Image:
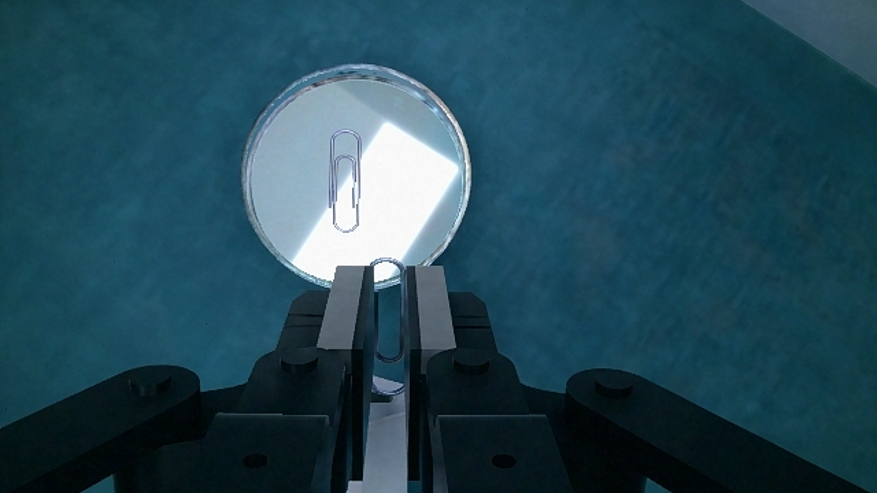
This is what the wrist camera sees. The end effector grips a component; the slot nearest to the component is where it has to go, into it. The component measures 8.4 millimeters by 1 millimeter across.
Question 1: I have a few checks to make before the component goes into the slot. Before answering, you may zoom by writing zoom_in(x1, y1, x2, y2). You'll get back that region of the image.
zoom_in(270, 270, 460, 460)
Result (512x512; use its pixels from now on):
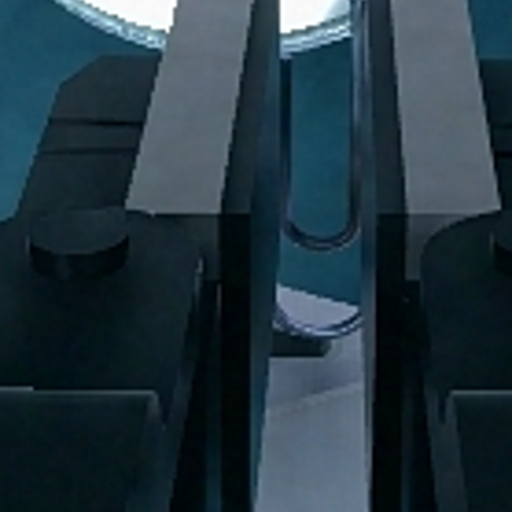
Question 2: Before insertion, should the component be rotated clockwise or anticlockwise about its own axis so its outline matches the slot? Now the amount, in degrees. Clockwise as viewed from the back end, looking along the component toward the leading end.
Anticlockwise, 7°
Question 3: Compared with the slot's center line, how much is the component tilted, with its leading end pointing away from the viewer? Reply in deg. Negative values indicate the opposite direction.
0
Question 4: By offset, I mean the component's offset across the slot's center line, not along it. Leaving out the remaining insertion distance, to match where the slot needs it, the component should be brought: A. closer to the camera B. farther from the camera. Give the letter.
B
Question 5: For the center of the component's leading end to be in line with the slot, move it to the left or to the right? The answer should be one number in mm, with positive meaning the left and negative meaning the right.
5
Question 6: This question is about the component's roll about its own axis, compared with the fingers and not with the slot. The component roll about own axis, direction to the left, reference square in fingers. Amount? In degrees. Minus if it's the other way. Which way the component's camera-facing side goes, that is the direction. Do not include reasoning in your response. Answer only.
6
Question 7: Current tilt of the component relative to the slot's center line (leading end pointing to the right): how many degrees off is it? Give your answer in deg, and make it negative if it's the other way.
0
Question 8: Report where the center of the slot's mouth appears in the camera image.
(250, 343)
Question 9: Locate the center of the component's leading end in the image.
(318, 338)
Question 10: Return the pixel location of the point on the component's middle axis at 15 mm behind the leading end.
(319, 148)
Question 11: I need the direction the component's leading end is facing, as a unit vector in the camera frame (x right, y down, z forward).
[-0.02, 0.94, 0.34]
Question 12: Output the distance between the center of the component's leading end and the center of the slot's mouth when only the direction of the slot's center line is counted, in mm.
1 mm
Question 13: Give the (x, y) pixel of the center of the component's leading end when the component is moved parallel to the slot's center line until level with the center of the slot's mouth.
(318, 355)
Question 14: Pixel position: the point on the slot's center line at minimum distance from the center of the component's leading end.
(250, 327)
